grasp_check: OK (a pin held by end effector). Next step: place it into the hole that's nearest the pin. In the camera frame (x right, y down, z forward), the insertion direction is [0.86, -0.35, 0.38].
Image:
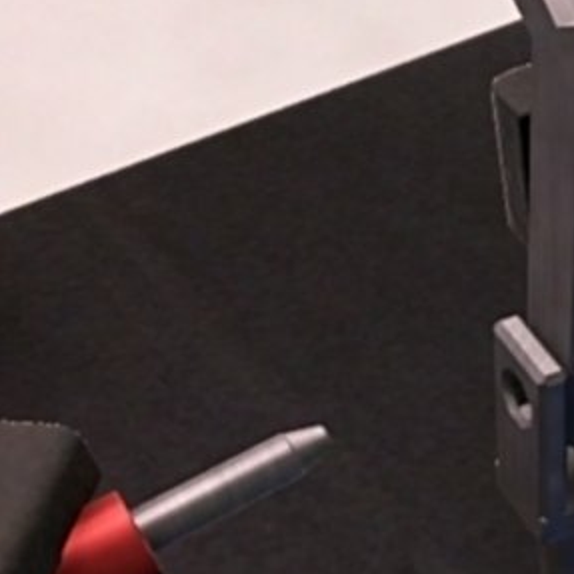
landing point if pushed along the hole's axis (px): [515, 371]
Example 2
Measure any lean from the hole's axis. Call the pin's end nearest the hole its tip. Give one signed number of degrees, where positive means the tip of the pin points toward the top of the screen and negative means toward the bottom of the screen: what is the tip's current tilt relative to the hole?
8
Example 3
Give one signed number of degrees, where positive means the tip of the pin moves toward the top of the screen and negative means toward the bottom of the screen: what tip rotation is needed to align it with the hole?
-8
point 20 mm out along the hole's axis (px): [352, 456]
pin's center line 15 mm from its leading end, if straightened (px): [192, 483]
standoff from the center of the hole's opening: 22.3 mm
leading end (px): [328, 436]
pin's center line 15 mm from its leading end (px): [199, 502]
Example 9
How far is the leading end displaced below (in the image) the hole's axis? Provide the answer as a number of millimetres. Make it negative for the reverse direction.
-2.8
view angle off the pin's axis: 83 degrees
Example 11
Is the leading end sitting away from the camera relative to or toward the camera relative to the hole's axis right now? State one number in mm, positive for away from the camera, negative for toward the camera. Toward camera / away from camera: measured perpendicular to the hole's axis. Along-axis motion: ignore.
-2.4
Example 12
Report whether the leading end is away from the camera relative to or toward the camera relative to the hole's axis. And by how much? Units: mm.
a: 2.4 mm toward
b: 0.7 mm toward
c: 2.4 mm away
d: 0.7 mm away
a
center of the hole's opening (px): [517, 398]
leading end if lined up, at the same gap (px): [332, 463]
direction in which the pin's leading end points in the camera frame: [0.84, -0.48, 0.26]
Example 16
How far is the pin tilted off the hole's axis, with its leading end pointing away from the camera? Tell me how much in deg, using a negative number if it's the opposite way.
-6
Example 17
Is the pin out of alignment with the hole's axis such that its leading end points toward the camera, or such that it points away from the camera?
toward
